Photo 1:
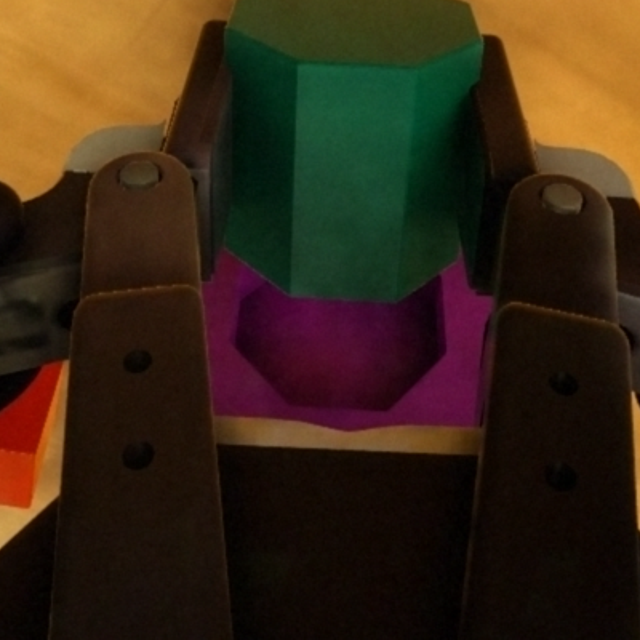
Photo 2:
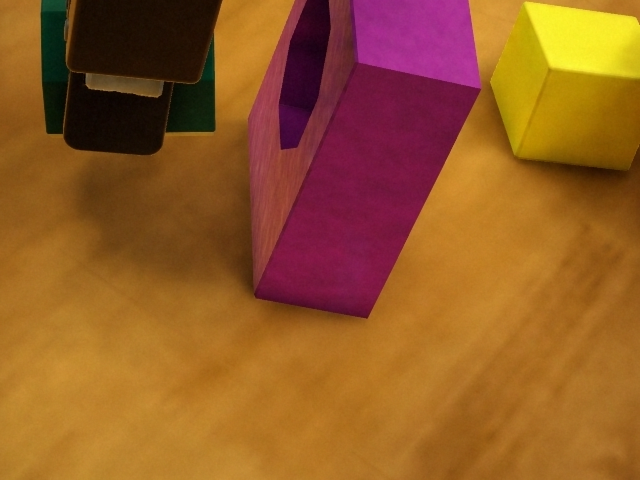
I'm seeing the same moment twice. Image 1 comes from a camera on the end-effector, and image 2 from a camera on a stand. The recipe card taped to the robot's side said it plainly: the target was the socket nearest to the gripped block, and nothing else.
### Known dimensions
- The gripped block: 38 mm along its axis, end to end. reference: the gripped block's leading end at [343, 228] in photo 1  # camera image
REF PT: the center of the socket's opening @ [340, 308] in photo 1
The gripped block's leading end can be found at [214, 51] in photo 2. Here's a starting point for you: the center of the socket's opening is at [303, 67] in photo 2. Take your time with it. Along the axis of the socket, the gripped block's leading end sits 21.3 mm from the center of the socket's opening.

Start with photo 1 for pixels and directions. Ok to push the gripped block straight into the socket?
Not yet. Tilt the gripped block's tail end 16° towards the camera, pivoting on its leading end. Then slide it straight in.
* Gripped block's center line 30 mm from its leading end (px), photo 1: [353, 62]
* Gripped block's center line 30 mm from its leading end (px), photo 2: [82, 53]
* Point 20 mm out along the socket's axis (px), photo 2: [220, 49]
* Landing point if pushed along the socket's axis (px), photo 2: [303, 70]
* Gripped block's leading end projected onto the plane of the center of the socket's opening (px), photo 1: [338, 305]
